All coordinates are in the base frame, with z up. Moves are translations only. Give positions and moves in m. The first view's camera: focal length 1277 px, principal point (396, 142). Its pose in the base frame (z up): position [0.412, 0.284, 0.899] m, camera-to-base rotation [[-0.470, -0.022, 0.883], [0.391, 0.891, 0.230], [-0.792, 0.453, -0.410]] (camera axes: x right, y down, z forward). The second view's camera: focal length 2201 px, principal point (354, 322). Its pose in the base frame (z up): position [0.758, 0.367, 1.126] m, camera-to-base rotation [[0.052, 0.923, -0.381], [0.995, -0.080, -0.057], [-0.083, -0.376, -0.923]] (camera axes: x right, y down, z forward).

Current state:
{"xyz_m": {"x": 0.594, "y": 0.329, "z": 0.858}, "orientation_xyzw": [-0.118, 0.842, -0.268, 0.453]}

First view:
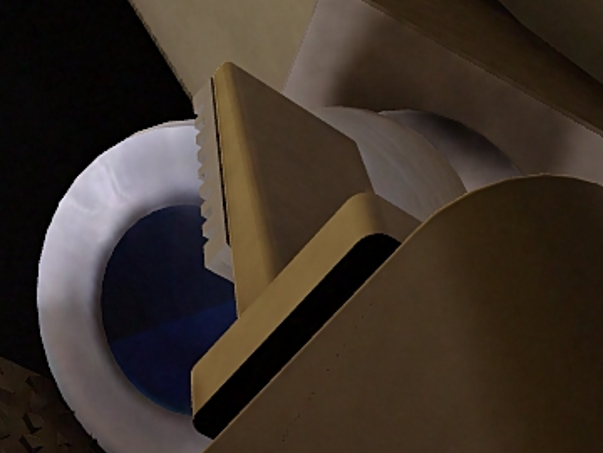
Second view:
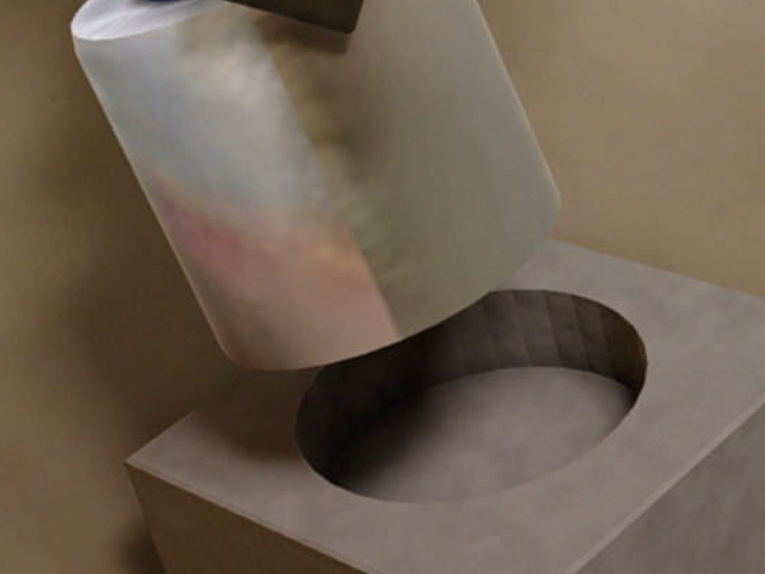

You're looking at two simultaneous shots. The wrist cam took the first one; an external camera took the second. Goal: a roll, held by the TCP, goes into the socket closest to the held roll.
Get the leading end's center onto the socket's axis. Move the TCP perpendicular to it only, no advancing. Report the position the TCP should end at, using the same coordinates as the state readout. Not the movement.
{"x": 0.592, "y": 0.336, "z": 0.858}
